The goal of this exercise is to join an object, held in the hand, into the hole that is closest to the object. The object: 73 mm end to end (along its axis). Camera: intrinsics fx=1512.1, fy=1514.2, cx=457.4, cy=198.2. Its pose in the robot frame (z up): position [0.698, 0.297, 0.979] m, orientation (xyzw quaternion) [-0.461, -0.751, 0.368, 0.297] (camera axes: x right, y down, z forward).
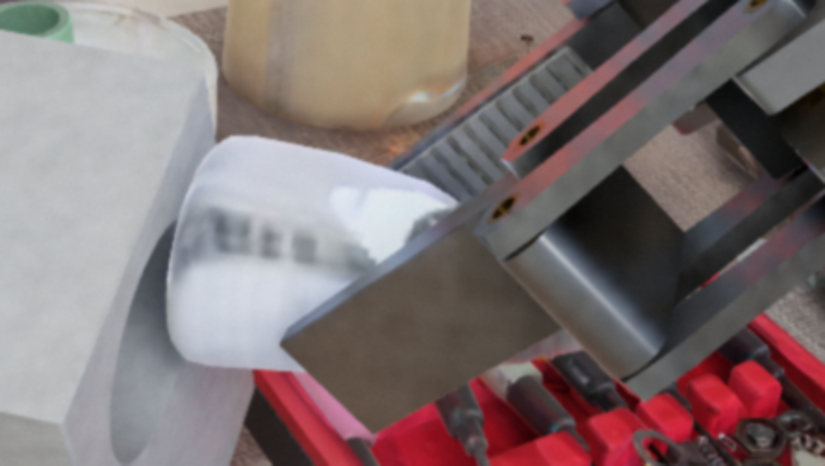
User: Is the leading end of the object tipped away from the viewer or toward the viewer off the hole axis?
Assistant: Away
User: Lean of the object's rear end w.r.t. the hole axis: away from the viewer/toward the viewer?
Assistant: Toward
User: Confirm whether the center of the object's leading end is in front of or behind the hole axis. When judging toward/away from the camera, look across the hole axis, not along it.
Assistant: Behind
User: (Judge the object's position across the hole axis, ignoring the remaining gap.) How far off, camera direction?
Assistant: 12.4 mm too far from the camera.
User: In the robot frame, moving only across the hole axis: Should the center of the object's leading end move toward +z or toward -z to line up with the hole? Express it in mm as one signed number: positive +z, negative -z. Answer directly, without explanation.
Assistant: -6.2
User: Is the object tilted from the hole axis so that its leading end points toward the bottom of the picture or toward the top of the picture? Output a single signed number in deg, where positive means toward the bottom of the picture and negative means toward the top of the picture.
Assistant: +1.2
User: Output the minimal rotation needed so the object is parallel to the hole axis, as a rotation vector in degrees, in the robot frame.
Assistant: [-2, 0, 1]
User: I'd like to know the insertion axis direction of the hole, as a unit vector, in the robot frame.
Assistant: [0.23, -0.97, 0.00]
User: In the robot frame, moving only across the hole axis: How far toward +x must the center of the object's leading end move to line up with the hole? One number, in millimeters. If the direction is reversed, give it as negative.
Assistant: +20.4
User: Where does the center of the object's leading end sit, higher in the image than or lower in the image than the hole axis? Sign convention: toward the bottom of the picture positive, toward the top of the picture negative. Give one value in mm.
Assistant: -18.1
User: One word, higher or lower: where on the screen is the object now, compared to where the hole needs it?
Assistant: higher
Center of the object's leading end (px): (203, 245)
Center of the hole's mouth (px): (156, 339)
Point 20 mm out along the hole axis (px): (267, 361)
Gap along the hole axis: 1.3 mm
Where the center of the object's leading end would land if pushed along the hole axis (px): (196, 244)
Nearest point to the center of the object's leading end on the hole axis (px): (164, 340)
